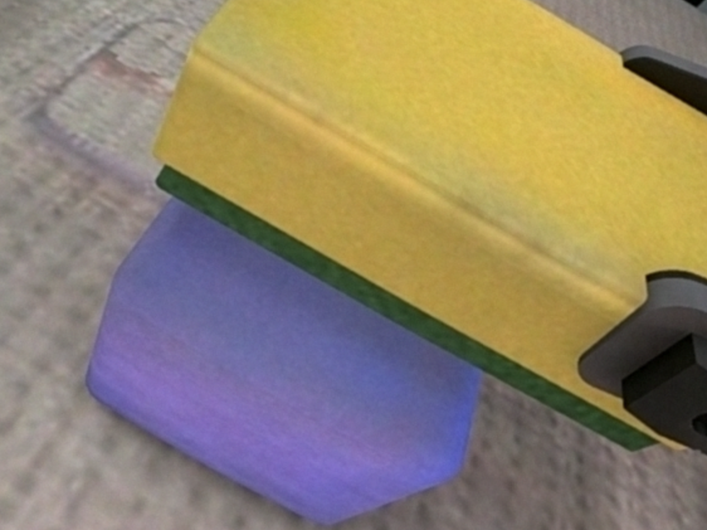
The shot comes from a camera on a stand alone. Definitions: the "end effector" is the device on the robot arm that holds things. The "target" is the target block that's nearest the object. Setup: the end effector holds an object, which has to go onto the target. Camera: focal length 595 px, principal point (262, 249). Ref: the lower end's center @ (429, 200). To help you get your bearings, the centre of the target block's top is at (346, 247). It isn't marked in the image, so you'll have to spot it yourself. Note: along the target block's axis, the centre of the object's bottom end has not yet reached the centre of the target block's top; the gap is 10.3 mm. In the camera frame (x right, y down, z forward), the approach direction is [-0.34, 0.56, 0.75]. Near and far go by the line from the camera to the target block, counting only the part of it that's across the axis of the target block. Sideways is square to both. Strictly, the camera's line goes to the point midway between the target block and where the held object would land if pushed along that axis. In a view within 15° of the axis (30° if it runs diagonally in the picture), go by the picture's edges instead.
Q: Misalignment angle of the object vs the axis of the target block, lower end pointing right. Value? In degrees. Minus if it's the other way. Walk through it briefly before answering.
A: Lower end at (429, 200)
20 mm back along its center line: (490, 133)
If it were straight, that would be at (490, 131)
The difference has a component of 1.7 px right
At about 5.6 px/mm, that's 1.7 / 5.6 = 0.3 mm
Its top leans asin(0.3 / 20) = 1° that way, so its lower end points left
Final answer: -1

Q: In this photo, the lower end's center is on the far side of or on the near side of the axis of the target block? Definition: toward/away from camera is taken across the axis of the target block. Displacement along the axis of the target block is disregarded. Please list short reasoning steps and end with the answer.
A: Lower end at (429, 200), target block at (346, 247)
Gap along the axis ≈ 10.3 mm
Pushed straight on, it lands at (403, 229)
Its miss has a component of 49.9 px to the far side
Scale that way ≈ 3.16 px/mm
Offset = 49.9 / 3.16 = 15.8 mm
Final answer: Far side

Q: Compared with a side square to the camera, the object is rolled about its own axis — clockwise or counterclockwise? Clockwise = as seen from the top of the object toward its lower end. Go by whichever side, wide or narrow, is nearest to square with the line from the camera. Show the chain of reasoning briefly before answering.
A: Across its lower end, its midline runs from (223, 82) to (627, 313)
Square to the camera, that would run from (258, 54) to (621, 364)
So it's rolled about 17° counterclockwise
Final answer: Counterclockwise

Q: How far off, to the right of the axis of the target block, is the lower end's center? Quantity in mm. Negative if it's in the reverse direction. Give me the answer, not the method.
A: 6.7

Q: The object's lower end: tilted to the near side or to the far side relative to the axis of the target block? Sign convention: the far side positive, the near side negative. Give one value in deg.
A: 1

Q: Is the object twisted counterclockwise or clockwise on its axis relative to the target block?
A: Counterclockwise

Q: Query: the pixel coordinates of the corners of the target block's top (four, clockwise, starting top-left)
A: (265, 83), (507, 228), (463, 485), (110, 276)

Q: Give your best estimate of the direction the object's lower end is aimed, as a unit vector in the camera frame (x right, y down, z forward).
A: [-0.34, 0.54, 0.76]
